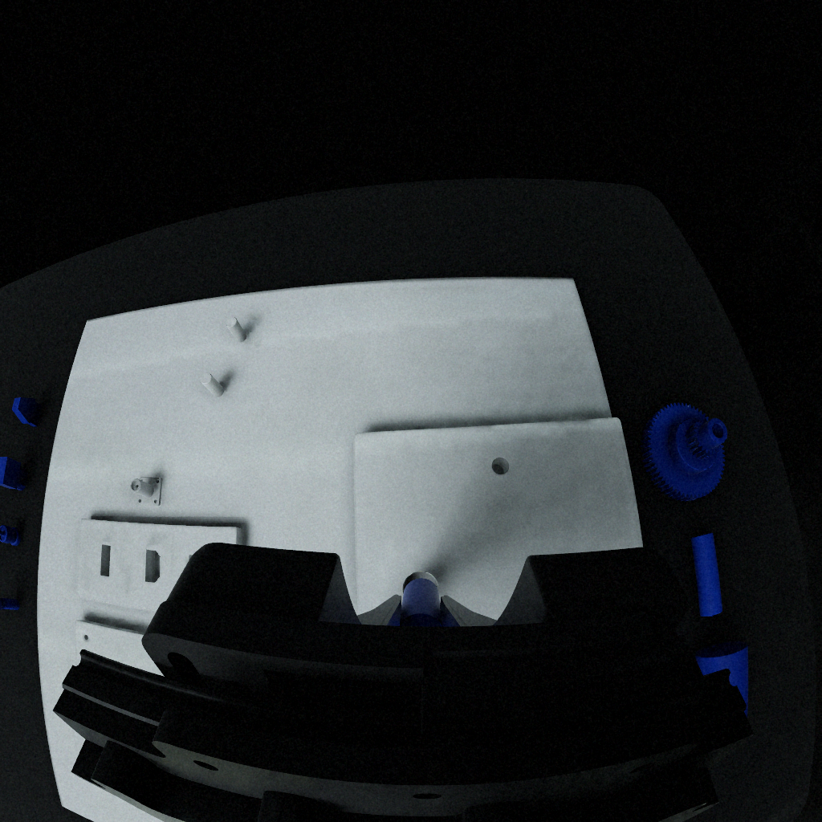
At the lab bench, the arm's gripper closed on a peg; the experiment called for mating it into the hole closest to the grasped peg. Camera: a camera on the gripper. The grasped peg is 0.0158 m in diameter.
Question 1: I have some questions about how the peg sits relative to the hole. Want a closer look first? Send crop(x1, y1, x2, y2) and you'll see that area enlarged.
crop(370, 550, 470, 650)
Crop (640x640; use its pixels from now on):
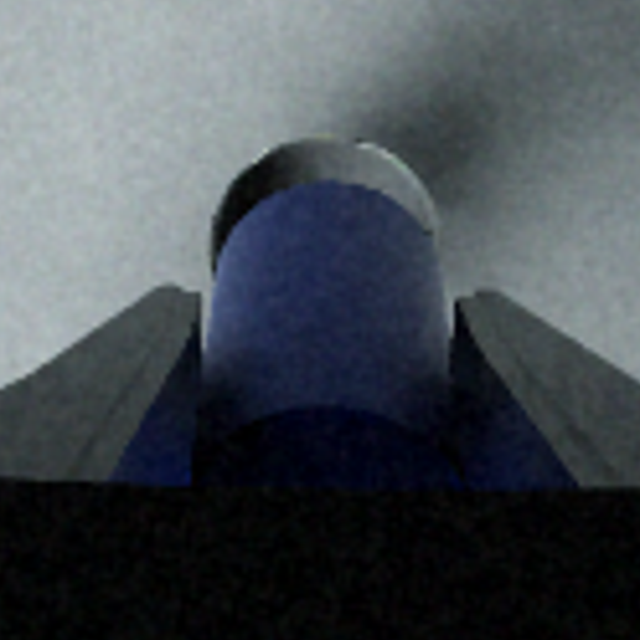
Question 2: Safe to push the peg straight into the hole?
Not yet. Swing the peg's back end 15 deg toward the top of the picture, pivoting on its leading end. Shift the peg 2.3 mm toward the top of the picture. Then guide it straight in.
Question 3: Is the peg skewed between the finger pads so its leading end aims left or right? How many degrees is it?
right, 1 deg
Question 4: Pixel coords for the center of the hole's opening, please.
[326, 247]
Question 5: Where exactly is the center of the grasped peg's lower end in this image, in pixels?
[328, 284]
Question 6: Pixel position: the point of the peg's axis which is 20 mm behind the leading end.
[327, 373]
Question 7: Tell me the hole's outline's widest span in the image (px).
230 px
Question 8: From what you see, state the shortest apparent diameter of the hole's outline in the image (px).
217 px
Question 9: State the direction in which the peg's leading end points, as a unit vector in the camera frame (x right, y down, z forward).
[0.03, 0.14, 0.99]
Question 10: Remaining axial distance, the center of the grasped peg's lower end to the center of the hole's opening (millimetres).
Unclear from nearly end-on: roughly 5 to 27 mm. A side view would help.
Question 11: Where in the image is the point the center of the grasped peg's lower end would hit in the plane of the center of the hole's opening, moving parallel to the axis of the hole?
[326, 278]
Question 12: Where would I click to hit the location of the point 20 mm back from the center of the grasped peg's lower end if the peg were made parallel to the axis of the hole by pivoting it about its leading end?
[333, 296]
